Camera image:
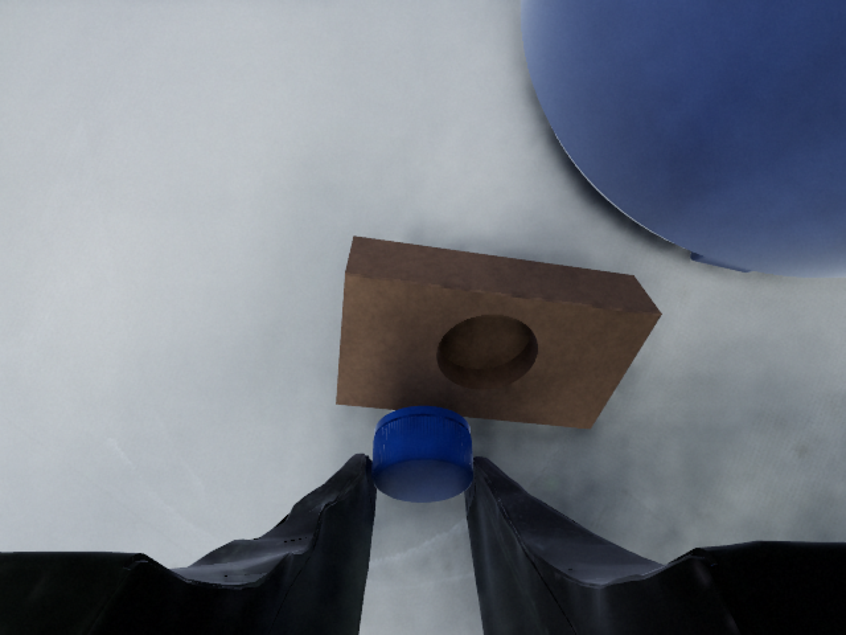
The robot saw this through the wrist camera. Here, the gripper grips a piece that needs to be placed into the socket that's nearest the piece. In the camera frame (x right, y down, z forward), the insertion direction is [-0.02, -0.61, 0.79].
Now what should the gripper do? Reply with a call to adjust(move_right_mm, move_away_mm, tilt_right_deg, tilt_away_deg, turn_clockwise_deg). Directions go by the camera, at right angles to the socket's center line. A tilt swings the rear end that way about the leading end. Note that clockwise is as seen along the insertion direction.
adjust(21.6, -18.5, 1, -7, 0)
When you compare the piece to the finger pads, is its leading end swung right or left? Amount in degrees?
0°
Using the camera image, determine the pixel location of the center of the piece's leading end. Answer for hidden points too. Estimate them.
(422, 433)
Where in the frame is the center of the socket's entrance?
(487, 354)
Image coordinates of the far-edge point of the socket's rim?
(488, 389)
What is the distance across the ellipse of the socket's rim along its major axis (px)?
102
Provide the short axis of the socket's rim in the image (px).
74
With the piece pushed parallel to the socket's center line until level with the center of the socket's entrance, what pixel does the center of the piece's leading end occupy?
(421, 402)
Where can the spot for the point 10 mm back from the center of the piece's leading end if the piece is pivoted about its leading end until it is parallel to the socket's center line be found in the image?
(422, 461)
